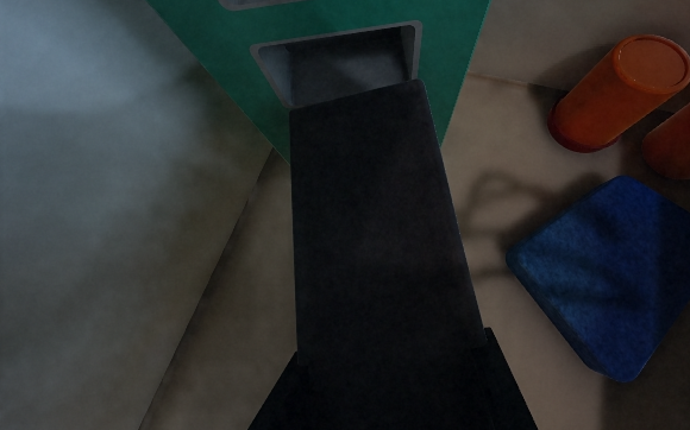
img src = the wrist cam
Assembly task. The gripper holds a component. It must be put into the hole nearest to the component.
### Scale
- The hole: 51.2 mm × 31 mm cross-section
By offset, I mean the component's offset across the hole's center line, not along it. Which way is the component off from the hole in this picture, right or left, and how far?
Right, 5.2 mm
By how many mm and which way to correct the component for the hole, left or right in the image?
5.2 mm left
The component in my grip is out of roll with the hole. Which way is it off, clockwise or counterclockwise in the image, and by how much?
Counterclockwise, by 8°.
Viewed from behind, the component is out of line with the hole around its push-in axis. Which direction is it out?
Counterclockwise
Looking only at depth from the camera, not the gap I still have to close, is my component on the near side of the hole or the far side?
It's on the far side.
